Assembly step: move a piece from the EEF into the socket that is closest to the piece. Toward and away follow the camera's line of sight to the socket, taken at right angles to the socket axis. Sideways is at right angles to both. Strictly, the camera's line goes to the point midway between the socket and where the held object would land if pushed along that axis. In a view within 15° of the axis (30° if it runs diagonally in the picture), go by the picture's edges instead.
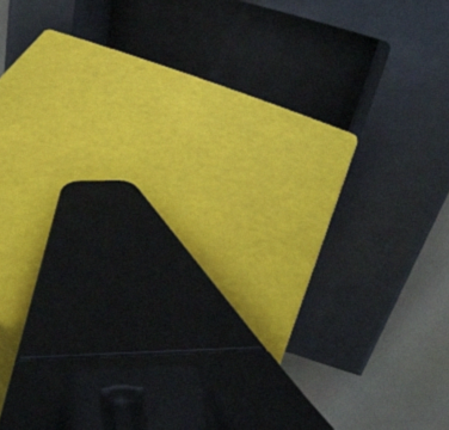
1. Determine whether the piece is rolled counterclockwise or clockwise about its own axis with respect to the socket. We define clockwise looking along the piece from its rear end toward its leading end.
clockwise
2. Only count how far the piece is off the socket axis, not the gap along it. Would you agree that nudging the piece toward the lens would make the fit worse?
No
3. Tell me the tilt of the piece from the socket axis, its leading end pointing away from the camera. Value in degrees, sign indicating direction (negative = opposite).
-19
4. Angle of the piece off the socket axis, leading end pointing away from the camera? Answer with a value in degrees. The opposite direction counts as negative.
-19
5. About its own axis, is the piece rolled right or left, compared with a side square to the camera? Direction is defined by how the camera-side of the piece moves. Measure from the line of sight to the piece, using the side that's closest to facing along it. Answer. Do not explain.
left
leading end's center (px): [175, 191]
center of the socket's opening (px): [197, 147]
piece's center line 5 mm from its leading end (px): [166, 207]
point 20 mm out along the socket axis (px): [176, 185]
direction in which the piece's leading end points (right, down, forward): [0.40, -0.68, 0.61]
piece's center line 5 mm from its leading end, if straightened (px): [169, 201]
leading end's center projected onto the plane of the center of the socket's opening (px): [189, 163]
